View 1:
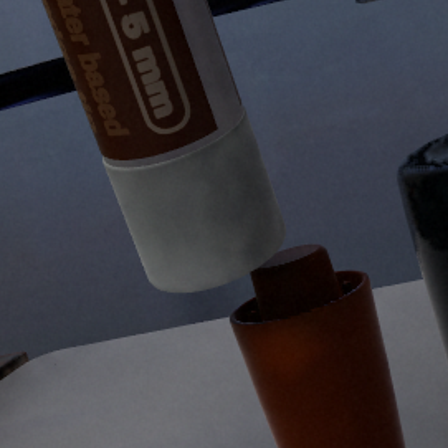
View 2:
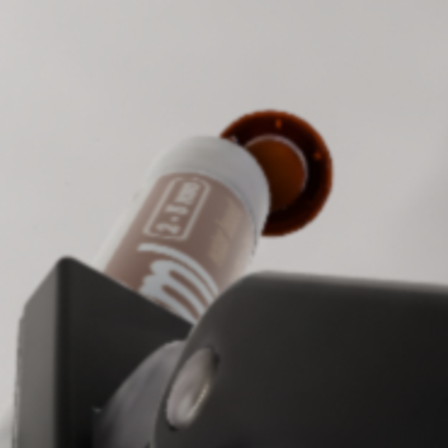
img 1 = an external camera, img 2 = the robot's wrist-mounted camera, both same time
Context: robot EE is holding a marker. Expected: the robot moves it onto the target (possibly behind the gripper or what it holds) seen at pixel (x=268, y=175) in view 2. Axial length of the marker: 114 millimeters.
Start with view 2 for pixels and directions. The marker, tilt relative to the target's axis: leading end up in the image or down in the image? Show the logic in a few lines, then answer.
Leading end at [206, 195]
30 mm back along its center line: [171, 271]
If it were straight, that would be at [192, 211]
The difference has a component of 60.8 px down in the image
At about 8.34 px/mm, that's 60.8 / 8.34 = 7.3 mm
Its tail end leans asin(7.3 / 30) = 14° that way, so its leading end points up in the image
Final answer: up
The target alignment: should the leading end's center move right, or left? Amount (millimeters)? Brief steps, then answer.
Leading end at [206, 195], target at [268, 175]
Gap along the axis ≈ 3.7 mm
Pushed straight on, it lands at [208, 194]
Its miss has a component of 60.4 px left
Scale that way ≈ 7.12 px/mm
Offset = 60.4 / 7.12 = 8.5 mm
Final answer: right, 8.5 mm
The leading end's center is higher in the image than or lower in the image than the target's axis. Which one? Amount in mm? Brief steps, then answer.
Leading end at [206, 195], target at [268, 175]
Gap along the axis ≈ 3.7 mm
Pushed straight on, it lands at [208, 194]
Its miss has a component of 18.8 px down in the image
Scale that way ≈ 7.15 px/mm
Offset = 18.8 / 7.15 = 2.6 mm
Final answer: lower, 2.6 mm
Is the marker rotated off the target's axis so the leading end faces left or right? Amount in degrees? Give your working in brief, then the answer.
Leading end at [206, 195]
30 mm back along its center line: [171, 271]
If it were straight, that would be at [192, 211]
The difference has a component of 22.3 px left
At about 8.3 px/mm, that's 22.3 / 8.3 = 2.7 mm
Its tail end leans asin(2.7 / 30) = 5° that way, so its leading end points right
Final answer: right, 5°
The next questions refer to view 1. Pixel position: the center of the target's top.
[286, 255]
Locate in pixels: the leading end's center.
[217, 253]
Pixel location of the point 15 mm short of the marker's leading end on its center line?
[177, 142]
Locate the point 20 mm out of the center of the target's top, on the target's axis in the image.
[241, 102]
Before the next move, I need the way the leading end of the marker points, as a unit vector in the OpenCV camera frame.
[0.29, 0.91, 0.29]
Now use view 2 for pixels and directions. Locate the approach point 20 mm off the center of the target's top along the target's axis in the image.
[265, 183]
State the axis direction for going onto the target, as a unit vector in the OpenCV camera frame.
[0.05, -0.04, 1.00]
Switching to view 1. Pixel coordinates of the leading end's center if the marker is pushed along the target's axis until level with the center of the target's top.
[226, 281]
